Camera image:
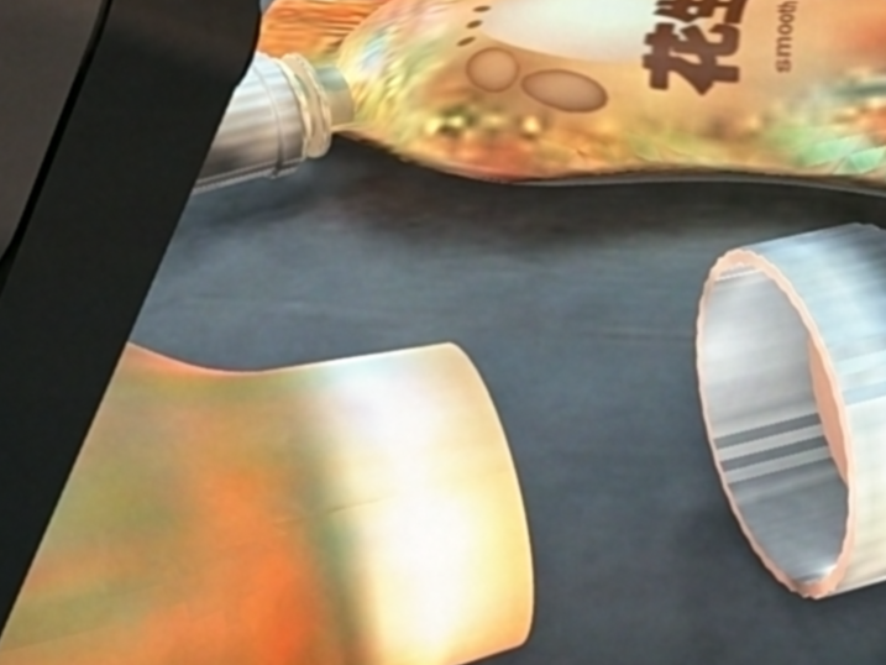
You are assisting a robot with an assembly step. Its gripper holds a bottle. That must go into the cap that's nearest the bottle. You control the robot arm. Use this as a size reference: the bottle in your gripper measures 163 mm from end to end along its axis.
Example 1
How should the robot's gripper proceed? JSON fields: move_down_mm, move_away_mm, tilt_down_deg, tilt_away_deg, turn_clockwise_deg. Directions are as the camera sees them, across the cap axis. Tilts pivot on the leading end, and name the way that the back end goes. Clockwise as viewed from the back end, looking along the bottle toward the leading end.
{"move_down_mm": 0.2, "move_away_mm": 0.6, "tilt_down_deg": 1, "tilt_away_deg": 0, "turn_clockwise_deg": 0}
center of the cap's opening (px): (770, 424)
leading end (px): (478, 495)
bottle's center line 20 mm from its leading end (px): (294, 538)
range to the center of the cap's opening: 20.8 cm
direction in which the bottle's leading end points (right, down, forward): [0.92, -0.21, 0.34]
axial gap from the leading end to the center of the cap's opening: 35 mm
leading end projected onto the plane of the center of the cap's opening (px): (771, 422)
